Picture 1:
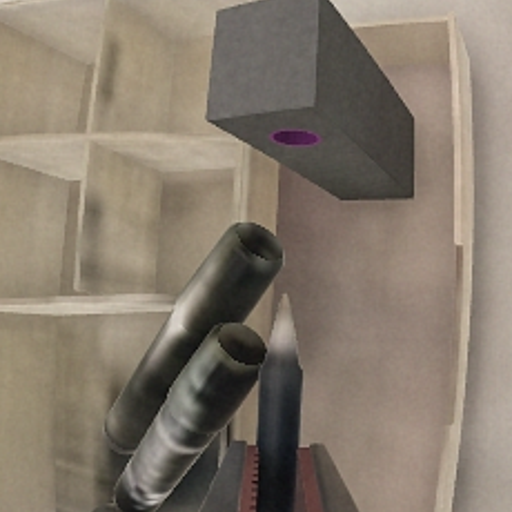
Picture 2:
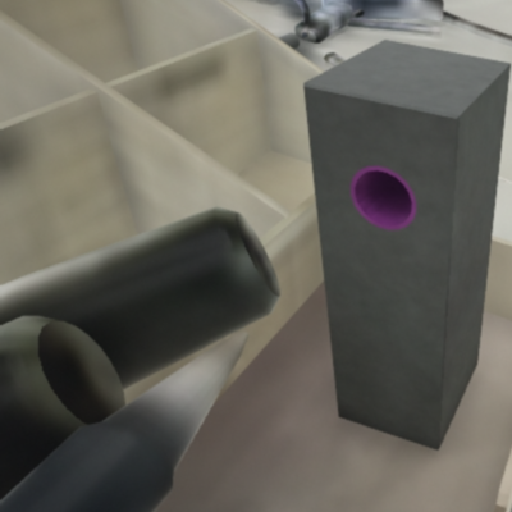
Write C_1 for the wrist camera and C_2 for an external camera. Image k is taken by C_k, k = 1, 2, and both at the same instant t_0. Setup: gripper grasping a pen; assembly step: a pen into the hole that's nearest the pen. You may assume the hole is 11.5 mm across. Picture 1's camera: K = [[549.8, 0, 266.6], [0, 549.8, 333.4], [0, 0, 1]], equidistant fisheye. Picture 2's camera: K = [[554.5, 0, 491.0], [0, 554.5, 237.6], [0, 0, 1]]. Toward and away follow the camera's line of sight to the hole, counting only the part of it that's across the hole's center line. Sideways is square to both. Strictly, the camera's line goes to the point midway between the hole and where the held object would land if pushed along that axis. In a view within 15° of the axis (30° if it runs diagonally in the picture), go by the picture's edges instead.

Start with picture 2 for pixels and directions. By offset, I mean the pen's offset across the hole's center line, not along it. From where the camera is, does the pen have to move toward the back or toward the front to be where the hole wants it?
back

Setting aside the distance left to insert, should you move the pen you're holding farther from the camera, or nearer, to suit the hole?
Farther

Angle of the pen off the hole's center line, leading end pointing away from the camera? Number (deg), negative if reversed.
-1

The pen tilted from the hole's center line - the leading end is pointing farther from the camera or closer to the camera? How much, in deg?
Closer, 1°

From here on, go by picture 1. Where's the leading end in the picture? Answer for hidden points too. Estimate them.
(285, 293)

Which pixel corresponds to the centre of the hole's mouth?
(295, 138)

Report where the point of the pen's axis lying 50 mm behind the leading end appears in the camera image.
(275, 491)

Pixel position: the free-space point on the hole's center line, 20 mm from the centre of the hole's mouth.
(291, 213)

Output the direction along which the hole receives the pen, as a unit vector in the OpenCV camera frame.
[0.06, -1.00, -0.03]

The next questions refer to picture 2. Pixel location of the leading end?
(245, 333)

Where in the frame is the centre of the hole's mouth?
(383, 199)

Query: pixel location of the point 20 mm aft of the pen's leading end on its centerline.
(112, 475)

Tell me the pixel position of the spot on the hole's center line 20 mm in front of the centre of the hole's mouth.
(325, 258)

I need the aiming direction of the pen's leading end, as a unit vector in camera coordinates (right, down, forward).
[0.30, -0.55, 0.78]

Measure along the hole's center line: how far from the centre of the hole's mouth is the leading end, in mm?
40.2 mm

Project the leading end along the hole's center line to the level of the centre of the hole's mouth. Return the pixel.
(388, 188)

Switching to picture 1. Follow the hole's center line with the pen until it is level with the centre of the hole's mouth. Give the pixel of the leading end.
(294, 134)
